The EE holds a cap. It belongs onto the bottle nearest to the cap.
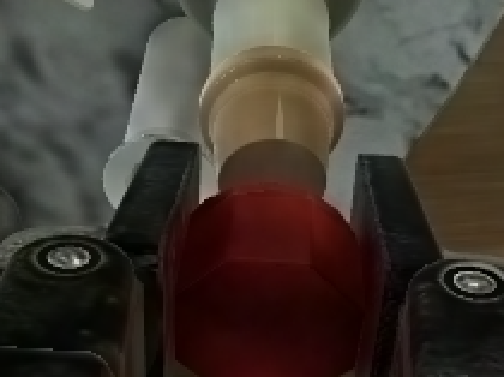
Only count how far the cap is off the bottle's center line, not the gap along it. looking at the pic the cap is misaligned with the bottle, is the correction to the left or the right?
to the right
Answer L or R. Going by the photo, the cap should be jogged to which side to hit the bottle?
R
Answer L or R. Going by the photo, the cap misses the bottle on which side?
L
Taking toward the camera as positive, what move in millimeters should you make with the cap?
-9 mm
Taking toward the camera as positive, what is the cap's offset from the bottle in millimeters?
9 mm
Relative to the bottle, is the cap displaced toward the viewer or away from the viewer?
Toward the viewer
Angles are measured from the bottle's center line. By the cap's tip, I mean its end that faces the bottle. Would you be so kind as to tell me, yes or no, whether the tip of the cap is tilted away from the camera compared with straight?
Yes
